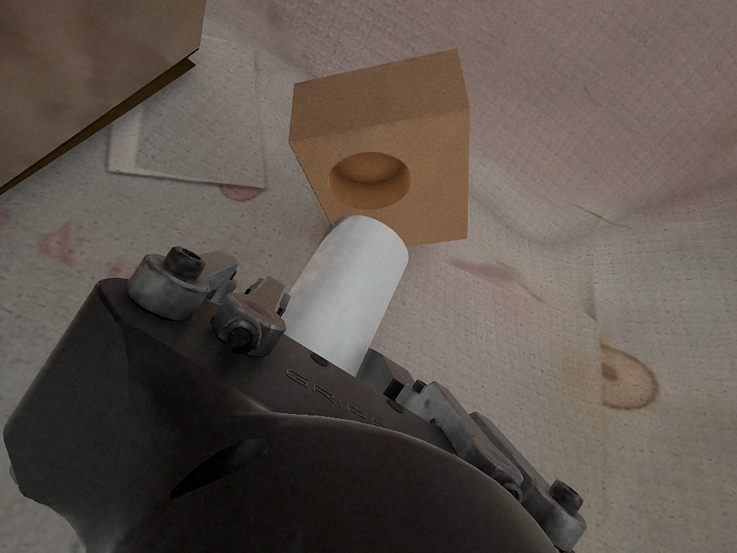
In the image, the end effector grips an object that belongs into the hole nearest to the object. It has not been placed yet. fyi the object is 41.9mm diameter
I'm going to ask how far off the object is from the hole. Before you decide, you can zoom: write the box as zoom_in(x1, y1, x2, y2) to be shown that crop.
zoom_in(220, 80, 530, 390)
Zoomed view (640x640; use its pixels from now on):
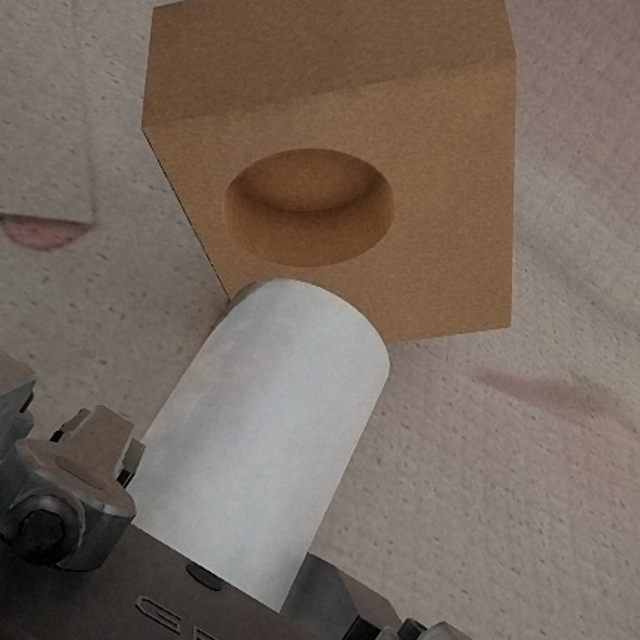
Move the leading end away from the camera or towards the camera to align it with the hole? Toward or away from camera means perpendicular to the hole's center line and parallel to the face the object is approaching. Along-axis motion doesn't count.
Towards
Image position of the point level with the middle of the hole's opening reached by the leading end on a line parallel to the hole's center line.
(304, 228)
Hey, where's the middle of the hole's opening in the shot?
(308, 213)
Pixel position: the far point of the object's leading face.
(305, 393)
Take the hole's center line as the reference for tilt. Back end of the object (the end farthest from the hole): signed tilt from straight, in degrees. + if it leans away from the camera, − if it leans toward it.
-8°
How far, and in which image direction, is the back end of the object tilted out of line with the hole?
24° to the left
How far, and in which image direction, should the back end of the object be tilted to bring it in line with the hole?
24° to the right
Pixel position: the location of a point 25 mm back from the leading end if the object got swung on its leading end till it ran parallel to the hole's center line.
(310, 435)
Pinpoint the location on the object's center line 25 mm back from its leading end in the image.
(264, 421)
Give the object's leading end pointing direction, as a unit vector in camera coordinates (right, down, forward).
[0.39, -0.75, 0.53]
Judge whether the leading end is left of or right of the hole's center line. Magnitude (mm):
1.2 mm left
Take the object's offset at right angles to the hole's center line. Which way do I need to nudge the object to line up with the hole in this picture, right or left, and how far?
Right, 1.2 mm
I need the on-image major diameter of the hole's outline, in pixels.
174
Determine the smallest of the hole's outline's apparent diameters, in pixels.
119
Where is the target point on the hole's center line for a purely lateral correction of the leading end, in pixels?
(312, 330)
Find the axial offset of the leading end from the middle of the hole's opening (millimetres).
35.9
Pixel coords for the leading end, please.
(308, 343)
